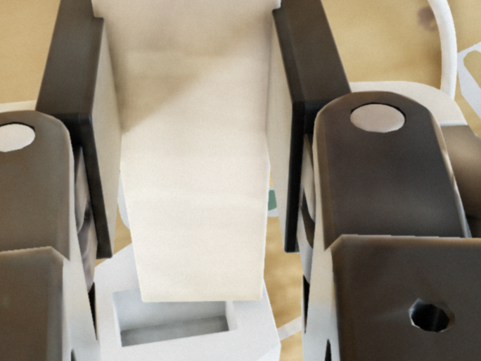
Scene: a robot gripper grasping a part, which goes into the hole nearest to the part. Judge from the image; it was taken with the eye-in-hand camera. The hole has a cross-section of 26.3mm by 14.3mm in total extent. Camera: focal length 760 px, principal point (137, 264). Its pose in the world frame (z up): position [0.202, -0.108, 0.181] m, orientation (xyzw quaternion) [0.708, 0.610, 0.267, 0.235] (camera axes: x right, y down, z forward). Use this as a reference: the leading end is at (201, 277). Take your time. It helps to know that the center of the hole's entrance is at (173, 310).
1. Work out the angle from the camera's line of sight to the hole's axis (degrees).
31
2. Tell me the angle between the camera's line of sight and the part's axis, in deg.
35
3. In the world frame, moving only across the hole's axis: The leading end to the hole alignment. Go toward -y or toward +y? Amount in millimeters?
6.6 mm -y
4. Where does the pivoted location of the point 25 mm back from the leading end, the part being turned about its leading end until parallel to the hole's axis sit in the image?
(198, 202)
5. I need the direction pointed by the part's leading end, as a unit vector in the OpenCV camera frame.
[0.10, 0.58, 0.81]
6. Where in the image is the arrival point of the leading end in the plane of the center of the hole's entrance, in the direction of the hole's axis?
(202, 302)
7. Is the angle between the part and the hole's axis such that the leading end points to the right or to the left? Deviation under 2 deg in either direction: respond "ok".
ok
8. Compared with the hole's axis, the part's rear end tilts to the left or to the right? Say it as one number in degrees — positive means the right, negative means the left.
0
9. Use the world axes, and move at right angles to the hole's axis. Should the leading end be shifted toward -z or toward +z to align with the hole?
+z
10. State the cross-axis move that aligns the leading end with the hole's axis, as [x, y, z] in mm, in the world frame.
[0.2, -6.6, 0.8]
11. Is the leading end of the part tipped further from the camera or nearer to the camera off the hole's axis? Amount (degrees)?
2 deg nearer
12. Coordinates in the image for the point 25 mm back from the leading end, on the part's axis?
(197, 199)
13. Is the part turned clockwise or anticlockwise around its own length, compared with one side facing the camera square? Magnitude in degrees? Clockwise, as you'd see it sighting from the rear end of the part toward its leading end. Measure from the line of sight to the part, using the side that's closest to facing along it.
2 deg clockwise
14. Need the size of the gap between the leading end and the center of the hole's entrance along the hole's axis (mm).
10.2
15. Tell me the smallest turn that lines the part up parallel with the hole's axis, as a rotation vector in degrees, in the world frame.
[0, 2, 0]
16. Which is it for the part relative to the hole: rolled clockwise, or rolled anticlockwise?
Clockwise
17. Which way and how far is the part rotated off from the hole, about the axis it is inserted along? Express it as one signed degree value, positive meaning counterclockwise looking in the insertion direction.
-9°
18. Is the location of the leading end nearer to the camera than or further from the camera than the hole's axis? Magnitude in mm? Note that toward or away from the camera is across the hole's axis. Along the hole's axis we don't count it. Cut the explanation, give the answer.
1.5 mm further
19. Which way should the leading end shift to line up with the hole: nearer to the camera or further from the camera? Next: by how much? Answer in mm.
1.5 mm nearer
